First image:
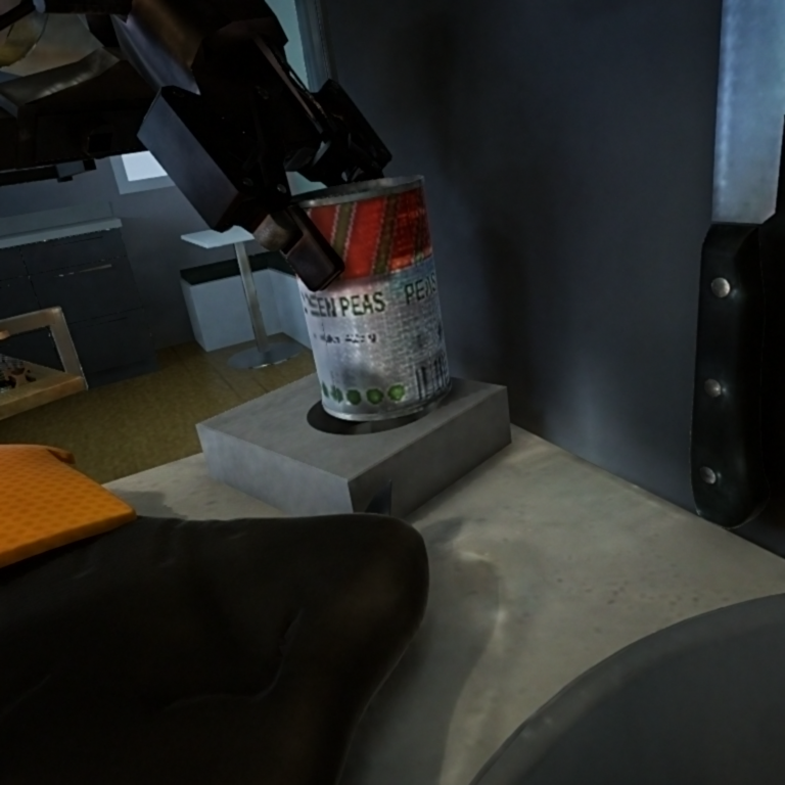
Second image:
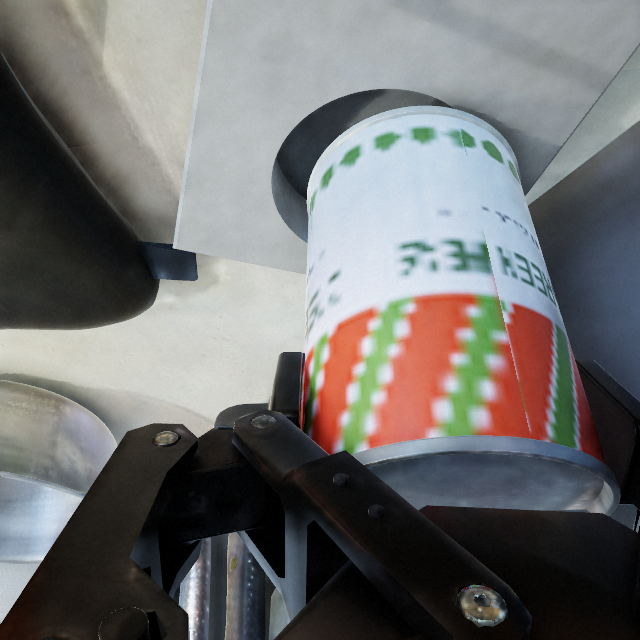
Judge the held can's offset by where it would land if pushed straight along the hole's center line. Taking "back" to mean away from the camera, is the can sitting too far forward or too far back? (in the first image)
too far back
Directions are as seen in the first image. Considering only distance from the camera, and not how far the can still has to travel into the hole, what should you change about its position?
Move it closer to the camera
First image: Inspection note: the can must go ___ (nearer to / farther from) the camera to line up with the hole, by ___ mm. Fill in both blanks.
Nearer to, 8.7 mm
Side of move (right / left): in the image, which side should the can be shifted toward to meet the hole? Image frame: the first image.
Left
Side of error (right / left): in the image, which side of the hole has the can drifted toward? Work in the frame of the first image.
Right
